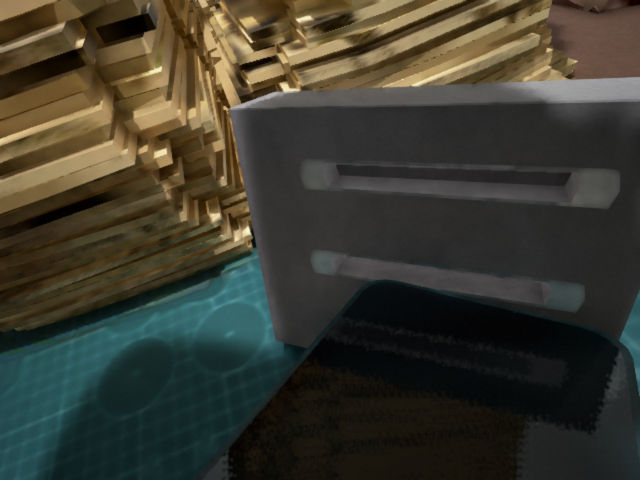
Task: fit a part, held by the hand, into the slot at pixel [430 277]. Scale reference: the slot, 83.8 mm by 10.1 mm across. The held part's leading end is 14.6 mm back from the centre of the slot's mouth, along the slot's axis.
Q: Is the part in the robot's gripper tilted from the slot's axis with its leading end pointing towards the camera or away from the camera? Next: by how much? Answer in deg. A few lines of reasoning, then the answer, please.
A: If it were straight, the part would be seen about 39° from end-on
It's seen about 35° from end-on
Its back end leans 39 - 35 = 4° towards the camera, so its leading end points away from the camera
Final answer: Away, 4°

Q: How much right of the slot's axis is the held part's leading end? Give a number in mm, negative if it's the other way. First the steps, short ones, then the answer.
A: Leading end at [479, 309], slot at [430, 277]
Gap along the axis ≈ 14.6 mm
Pushed straight in, it lands at [481, 284]
Its miss has a component of 51.6 px right
Scale that way ≈ 2.75 px/mm
Offset = 51.6 / 2.75 = 18.8 mm
Final answer: 18.8

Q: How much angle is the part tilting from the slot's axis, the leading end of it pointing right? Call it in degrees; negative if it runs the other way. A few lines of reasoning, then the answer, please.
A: Leading end at [479, 309]
50 mm back along its center line: [439, 418]
If it were straight, that would be at [472, 439]
The difference has a component of 35.7 px left
At about 4.49 px/mm, that's 35.7 / 4.49 = 8.0 mm
Its back end leans asin(8.0 / 50) = 9° that way, so its leading end points right
Final answer: 9

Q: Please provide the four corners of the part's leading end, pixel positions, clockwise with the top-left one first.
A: [385, 276], [607, 328], [599, 351], [384, 295]

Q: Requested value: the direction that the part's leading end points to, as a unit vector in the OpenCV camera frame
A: [0.52, -0.40, 0.75]
